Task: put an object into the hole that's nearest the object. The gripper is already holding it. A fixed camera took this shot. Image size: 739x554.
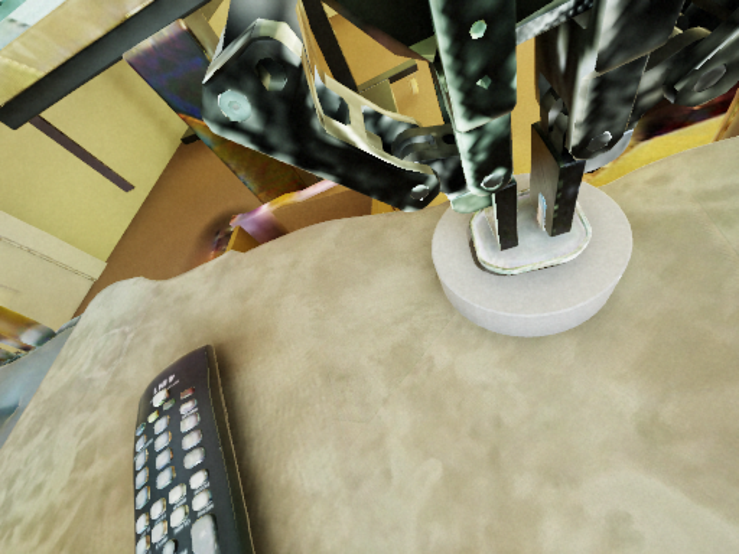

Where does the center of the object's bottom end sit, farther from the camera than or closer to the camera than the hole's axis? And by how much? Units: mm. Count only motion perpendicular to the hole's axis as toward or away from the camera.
5 mm closer
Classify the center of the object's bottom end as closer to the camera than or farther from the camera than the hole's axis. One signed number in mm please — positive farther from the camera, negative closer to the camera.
-5
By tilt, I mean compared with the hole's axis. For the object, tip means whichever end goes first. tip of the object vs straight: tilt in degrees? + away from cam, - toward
+5°
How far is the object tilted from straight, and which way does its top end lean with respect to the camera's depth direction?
5 degrees, top end toward the camera
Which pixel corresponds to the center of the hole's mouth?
(519, 235)
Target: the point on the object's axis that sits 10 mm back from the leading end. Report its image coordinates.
(524, 216)
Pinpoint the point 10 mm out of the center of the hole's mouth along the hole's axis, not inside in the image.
(519, 220)
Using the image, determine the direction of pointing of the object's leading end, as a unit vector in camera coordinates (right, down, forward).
[0.41, 0.42, 0.81]
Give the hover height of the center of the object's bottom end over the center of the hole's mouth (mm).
9
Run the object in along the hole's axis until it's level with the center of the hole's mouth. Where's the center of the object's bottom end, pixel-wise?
(523, 244)
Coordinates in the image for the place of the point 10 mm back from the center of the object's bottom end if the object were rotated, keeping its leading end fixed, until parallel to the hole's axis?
(525, 214)
